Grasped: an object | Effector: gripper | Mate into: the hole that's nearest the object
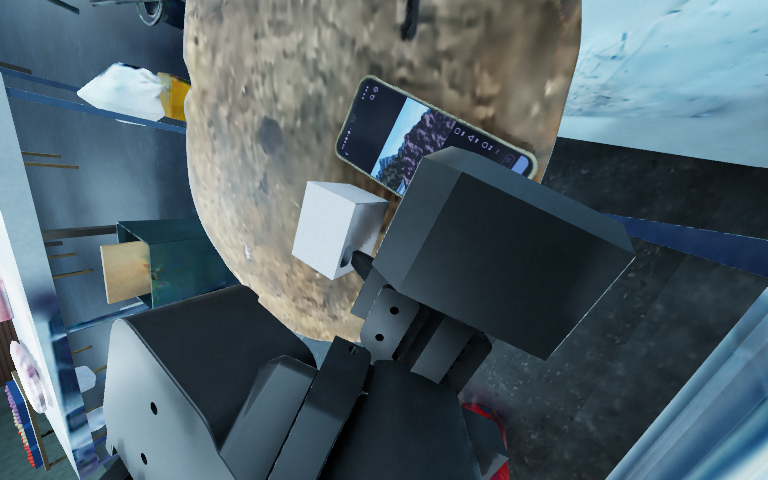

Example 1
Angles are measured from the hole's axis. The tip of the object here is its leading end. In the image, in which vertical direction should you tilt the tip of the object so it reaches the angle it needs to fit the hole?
Down
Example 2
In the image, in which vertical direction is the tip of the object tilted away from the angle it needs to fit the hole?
Up
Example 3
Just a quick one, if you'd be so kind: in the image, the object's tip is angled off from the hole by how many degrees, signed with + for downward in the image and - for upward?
-8.1°
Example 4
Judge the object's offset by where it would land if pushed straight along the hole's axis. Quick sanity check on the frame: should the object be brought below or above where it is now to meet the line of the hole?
Below
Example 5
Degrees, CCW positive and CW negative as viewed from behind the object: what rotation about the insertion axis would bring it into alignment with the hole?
-12.0°
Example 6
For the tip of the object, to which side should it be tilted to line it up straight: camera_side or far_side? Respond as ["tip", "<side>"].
["tip", "camera_side"]
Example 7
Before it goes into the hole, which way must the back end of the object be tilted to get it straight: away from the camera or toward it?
The back end must be tilted 7.8° away from the camera.
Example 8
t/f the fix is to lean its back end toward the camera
false
